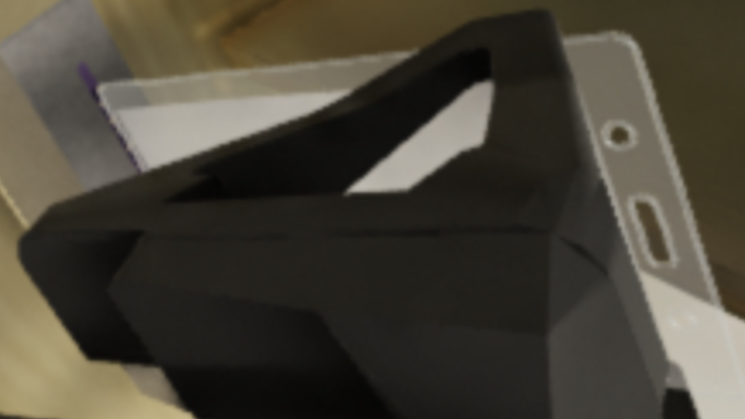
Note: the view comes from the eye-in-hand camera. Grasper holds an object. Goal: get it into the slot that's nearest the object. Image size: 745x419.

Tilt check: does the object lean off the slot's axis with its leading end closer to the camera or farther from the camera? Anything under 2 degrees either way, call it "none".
closer

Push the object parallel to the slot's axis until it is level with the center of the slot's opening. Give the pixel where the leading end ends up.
(160, 215)

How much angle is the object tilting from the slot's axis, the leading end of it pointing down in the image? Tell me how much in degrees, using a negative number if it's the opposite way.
5

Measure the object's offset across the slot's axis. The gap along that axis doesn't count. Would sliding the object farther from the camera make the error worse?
No

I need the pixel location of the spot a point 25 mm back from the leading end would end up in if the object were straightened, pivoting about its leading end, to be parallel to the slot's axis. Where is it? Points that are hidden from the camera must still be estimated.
(241, 229)

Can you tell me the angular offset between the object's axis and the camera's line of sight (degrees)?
43

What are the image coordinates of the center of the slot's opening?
(171, 217)

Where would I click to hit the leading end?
(170, 217)

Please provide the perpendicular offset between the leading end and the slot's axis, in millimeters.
3.5

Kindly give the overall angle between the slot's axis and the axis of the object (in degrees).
7
